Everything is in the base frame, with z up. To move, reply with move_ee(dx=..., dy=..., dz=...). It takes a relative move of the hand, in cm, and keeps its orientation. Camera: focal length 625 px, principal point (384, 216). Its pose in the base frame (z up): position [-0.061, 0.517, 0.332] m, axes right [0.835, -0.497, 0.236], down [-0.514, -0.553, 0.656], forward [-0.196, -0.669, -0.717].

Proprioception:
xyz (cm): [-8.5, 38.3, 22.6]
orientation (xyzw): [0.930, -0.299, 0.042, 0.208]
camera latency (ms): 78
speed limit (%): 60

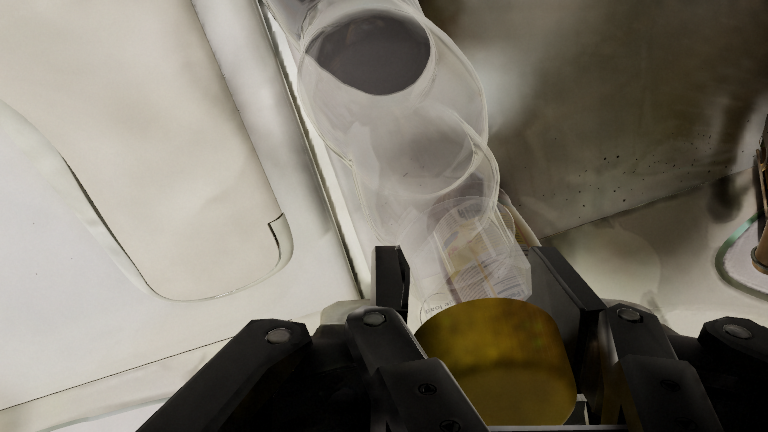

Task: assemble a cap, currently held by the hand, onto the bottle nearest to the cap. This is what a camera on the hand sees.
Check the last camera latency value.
78 ms
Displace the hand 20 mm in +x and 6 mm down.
move_ee(dx=2.0, dy=0.0, dz=-0.6)
